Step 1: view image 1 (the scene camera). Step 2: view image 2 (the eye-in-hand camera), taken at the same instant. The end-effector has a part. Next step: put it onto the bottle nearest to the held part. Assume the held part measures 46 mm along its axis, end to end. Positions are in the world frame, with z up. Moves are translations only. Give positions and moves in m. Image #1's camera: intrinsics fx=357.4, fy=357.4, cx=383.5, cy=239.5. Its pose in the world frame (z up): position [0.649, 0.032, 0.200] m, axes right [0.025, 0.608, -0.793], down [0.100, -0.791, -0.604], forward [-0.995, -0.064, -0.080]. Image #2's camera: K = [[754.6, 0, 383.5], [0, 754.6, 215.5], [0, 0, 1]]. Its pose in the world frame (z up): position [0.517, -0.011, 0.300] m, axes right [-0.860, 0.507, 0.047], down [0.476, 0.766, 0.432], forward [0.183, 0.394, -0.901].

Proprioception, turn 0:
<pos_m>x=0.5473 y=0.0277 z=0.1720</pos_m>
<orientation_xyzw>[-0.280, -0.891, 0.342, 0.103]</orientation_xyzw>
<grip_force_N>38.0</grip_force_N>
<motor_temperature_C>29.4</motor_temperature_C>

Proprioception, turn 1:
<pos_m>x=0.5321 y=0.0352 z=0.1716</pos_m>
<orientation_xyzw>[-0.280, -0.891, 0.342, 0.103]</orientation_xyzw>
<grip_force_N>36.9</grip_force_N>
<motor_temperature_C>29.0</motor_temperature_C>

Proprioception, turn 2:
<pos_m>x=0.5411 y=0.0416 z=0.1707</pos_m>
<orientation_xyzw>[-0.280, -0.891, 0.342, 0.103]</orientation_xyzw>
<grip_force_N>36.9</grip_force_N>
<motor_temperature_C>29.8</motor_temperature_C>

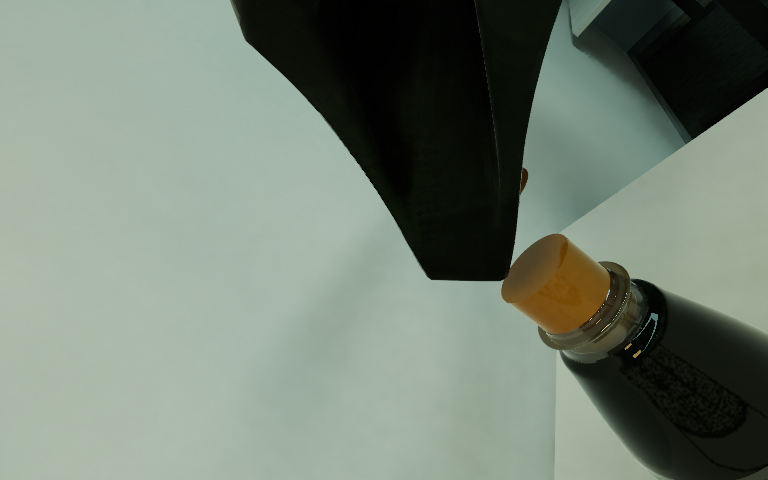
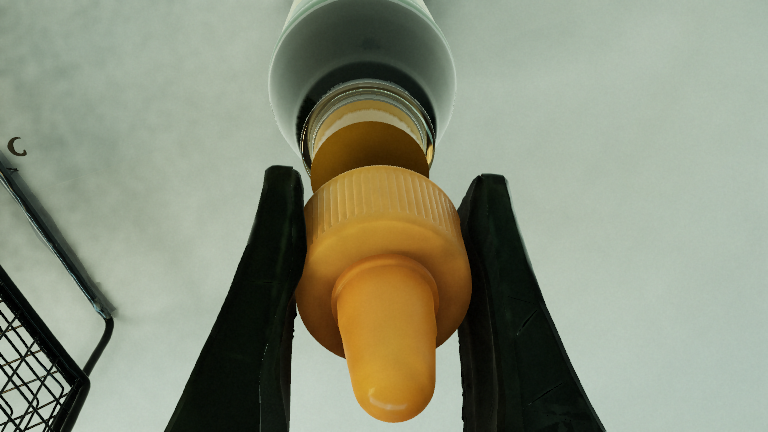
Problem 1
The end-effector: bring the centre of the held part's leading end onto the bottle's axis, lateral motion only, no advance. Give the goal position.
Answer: x=0.5399 y=0.0377 z=0.1707

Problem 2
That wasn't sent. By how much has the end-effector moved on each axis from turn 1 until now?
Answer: x=0.0090 y=0.0064 z=-0.0009

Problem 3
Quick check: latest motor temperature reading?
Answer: 29.8 C

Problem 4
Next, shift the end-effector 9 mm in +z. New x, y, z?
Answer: x=0.5411 y=0.0416 z=0.1797
